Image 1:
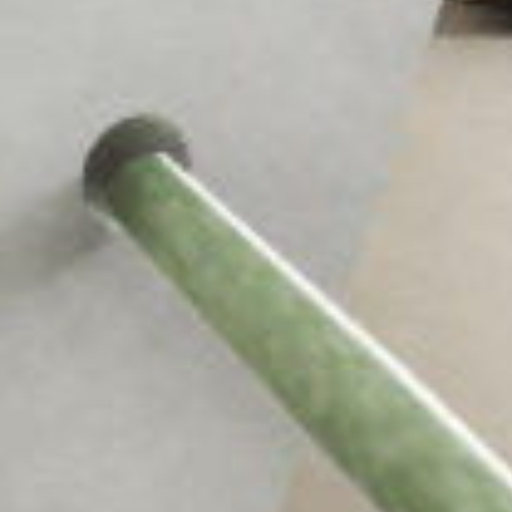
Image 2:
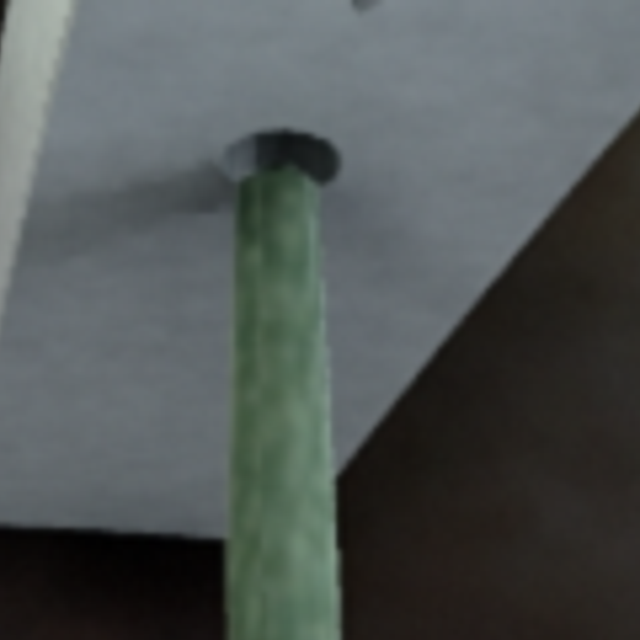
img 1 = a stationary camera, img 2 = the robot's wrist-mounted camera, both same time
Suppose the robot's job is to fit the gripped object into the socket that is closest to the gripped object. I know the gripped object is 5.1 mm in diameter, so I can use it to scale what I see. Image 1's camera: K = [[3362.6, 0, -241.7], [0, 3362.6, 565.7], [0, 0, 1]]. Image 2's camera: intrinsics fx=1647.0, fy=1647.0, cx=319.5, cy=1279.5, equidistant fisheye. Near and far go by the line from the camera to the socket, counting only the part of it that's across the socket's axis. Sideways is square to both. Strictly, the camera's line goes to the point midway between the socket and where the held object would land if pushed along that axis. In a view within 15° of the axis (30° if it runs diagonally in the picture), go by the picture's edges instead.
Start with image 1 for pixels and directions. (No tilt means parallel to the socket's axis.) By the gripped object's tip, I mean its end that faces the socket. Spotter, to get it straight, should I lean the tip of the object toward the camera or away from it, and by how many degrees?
Away from the camera, 7°

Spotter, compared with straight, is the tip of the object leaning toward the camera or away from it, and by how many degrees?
Toward the camera, 7°

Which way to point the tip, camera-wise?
Away from the camera.

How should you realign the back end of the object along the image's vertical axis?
Tilt it up

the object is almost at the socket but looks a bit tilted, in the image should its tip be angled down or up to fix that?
its tip should be angled down.
